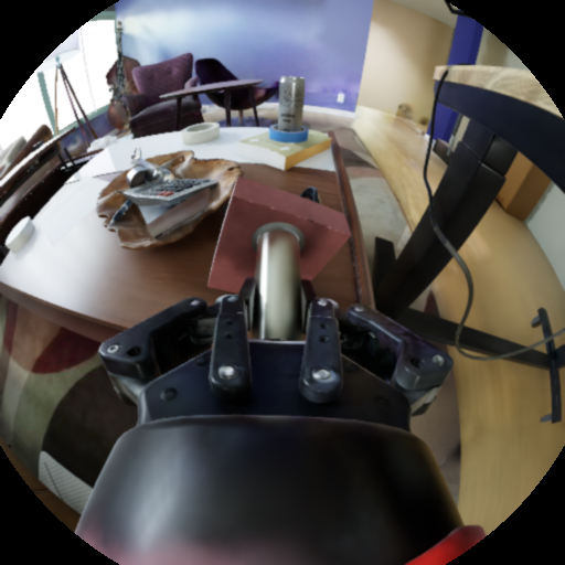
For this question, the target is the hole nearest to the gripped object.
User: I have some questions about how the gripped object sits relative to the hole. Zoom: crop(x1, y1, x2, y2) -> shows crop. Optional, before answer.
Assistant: crop(210, 180, 410, 380)
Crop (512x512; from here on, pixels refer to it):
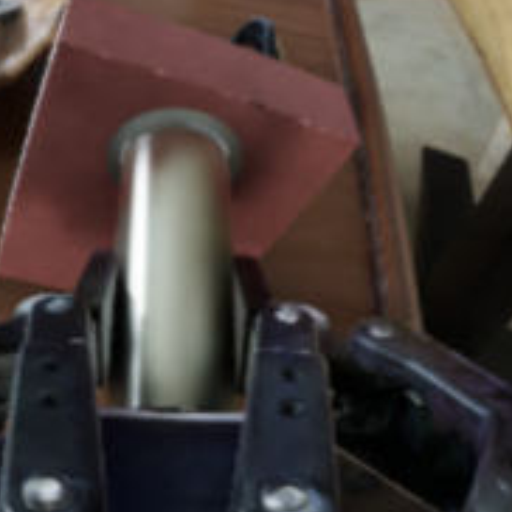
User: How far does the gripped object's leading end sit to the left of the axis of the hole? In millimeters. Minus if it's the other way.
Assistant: -0.3
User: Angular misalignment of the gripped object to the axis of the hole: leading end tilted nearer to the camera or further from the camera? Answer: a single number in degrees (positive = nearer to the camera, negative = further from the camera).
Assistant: 4
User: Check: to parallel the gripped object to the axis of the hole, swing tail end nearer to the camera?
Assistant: Yes
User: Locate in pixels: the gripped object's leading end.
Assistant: [175, 164]
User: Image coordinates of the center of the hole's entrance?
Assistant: [174, 160]
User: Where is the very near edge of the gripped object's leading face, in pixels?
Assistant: [175, 127]
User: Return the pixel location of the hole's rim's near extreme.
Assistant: [174, 119]
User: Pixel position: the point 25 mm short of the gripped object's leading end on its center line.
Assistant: [174, 235]
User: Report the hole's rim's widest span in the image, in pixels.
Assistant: 109
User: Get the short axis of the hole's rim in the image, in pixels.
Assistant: 77
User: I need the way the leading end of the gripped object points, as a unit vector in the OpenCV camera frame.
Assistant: [0.00, -0.86, 0.51]
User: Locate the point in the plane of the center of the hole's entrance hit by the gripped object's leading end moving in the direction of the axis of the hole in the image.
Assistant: [175, 160]
